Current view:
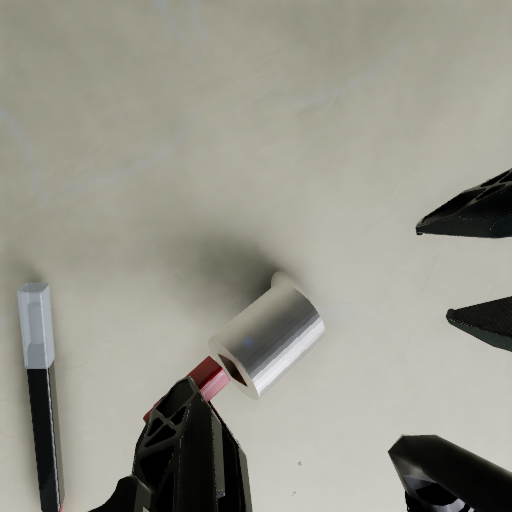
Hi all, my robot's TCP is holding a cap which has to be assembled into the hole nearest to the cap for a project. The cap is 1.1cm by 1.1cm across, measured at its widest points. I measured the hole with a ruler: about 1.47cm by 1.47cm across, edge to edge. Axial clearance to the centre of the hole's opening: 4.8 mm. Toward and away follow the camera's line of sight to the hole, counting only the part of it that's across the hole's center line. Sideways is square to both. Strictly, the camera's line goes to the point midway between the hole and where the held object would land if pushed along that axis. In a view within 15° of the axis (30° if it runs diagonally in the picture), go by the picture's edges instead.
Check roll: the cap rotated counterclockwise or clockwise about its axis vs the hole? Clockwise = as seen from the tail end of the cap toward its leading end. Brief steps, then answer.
Across its leading end, its midline runs from (212, 361) to (227, 374)
Matched to the hole, that would run from (214, 363) to (225, 372)
So it's rolled about 18° clockwise
Answer: clockwise
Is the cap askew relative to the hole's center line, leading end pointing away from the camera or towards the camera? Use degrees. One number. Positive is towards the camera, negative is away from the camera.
+5
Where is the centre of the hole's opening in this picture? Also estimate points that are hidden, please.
(232, 369)
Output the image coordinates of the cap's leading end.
(219, 367)
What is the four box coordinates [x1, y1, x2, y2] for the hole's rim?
[216, 352, 248, 387]
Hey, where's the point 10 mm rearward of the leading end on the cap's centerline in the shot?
(201, 384)
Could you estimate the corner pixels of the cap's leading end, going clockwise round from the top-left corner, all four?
(207, 353), (222, 367), (231, 382), (217, 368)
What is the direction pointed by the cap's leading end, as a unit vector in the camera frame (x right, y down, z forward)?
[0.72, -0.60, 0.35]
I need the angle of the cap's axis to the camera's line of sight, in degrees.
83
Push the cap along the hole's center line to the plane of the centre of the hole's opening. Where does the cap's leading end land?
(228, 360)
